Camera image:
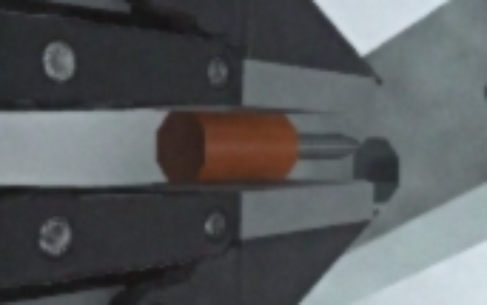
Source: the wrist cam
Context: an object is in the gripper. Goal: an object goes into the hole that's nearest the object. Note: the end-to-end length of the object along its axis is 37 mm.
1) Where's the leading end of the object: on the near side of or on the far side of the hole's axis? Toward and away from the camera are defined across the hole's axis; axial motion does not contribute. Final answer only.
Near side

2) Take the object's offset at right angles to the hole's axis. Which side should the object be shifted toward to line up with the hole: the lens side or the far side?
the far side

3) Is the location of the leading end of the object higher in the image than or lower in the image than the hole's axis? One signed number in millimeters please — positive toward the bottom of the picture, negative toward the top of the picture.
-5

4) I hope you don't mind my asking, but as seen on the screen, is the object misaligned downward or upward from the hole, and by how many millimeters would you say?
Upward, 5 mm

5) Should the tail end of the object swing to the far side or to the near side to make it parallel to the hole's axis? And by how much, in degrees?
Far side, 3.4 degrees

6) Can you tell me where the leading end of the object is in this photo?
(358, 146)

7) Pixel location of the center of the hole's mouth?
(375, 171)

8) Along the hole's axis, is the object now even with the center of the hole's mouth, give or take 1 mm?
No

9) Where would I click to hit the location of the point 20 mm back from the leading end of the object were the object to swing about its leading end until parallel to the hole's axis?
(265, 146)

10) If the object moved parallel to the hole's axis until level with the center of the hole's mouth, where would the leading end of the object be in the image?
(390, 145)

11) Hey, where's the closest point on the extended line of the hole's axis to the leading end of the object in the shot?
(343, 172)
